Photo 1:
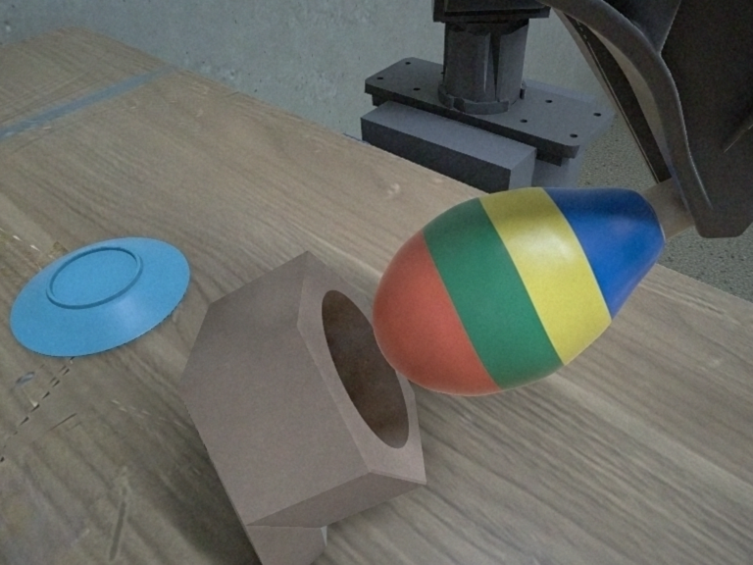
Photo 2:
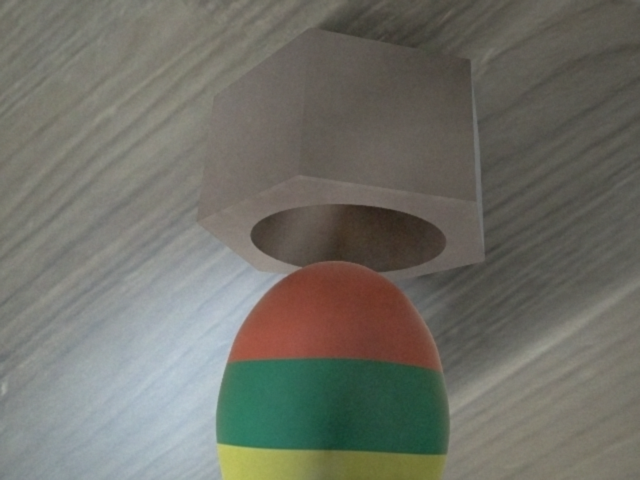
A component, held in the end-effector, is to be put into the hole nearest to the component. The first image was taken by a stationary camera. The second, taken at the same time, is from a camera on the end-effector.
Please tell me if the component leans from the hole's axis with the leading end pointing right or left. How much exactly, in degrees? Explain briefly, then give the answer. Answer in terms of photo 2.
Leading end at [337, 264]
30 mm back along its center line: [333, 377]
If it were straight, that would be at [332, 377]
The difference has a component of 1.8 px right
At about 3.94 px/mm, that's 1.8 / 3.94 = 0.5 mm
Its rear end leans asin(0.5 / 30) = 1° that way, so its leading end points left
Answer: left, 1°
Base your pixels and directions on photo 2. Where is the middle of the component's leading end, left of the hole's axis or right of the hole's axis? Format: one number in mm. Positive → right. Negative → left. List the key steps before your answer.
Leading end at [337, 264], hole at [347, 244]
Gap along the axis ≈ 9.3 mm
Pushed straight in, it lands at [338, 233]
Its miss has a component of 9.0 px left
Scale that way ≈ 3.52 px/mm
Offset = 9.0 / 3.52 = 2.6 mm
Answer: -2.6
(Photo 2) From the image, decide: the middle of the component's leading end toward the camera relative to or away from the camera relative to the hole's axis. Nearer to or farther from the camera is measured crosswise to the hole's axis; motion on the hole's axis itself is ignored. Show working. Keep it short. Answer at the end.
Photo 2: leading end at [337, 264], hole at [347, 244]
Photo 1: leading end at [381, 347], hole at [368, 366]
Let g be the gap along the axis, d the offset away from photo 2's camera, and s the offset to the right in photo 2
s ≈ -2.5 mm
In photo 2 it looks 5.8 mm out along the axis: 0.94 g + 0.35 d = 5.8
In photo 1 it looks -3.5 mm across the axis (down is positive): 0.64 d - 0.77 s = -3.5
Solving: g = 9.3 mm, d = -8.5 mm
Answer: toward
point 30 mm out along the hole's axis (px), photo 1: [448, 327]
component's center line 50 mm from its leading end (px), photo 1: [528, 275]
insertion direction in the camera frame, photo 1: [-0.86, 0.44, 0.23]
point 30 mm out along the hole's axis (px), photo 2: [343, 346]
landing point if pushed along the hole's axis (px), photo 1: [356, 359]
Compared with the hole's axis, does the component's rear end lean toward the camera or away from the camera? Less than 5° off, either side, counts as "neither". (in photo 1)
neither
